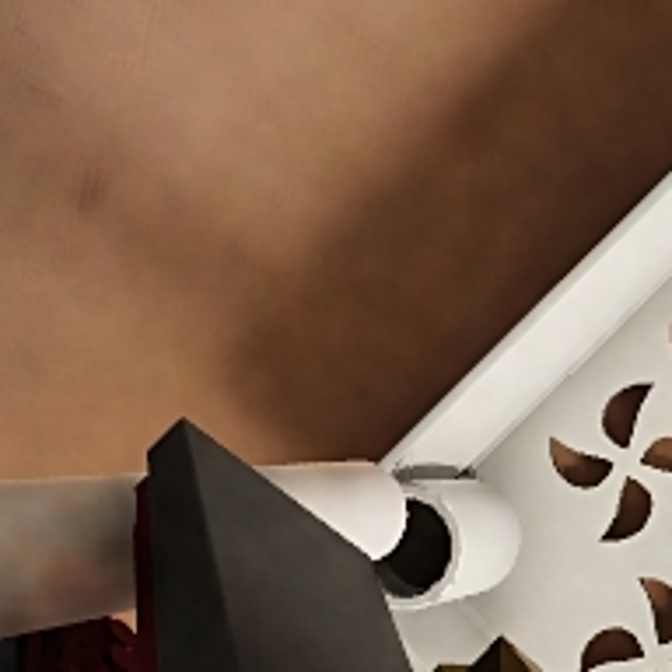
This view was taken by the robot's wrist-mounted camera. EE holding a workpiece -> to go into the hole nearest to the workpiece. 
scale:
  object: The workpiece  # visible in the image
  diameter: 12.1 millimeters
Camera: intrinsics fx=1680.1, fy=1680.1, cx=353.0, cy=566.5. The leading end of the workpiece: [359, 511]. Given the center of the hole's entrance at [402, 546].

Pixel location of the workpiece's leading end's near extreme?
[407, 505]
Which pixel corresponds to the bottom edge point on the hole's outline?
[409, 595]
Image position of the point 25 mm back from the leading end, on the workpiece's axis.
[272, 523]
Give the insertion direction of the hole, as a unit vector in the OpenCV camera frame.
[0.38, -0.07, 0.92]
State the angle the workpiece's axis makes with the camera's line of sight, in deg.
22
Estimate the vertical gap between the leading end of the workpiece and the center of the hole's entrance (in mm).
10.1
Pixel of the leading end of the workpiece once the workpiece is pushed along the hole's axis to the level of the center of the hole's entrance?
[390, 508]
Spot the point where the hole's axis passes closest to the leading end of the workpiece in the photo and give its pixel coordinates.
[373, 551]
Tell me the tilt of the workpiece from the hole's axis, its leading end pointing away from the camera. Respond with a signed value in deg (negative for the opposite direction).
0
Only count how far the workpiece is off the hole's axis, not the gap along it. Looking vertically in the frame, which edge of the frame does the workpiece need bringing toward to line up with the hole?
The bottom edge
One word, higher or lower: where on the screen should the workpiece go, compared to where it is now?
lower
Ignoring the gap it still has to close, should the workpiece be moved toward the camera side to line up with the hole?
Yes
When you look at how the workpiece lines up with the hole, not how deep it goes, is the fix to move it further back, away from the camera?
No
